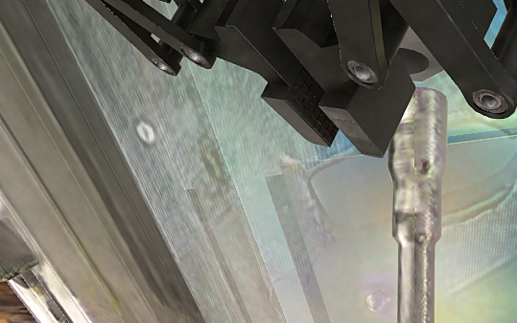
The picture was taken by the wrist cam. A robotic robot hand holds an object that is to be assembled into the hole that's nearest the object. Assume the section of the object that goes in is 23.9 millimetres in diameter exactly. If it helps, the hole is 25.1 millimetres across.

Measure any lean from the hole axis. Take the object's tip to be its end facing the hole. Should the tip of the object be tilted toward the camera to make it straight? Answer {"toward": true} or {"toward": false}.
{"toward": true}
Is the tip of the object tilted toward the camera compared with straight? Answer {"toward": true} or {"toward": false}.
{"toward": false}
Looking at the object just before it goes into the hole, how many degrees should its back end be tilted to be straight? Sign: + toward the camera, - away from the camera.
-7°
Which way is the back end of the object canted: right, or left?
It's canted right.
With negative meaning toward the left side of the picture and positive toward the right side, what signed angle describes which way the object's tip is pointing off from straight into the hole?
-3°
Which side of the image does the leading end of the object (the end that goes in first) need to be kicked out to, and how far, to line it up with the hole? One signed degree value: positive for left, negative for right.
-3°
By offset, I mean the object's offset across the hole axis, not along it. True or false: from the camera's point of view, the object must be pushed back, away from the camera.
True
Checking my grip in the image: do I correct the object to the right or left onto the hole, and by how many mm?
Left, 8.9 mm
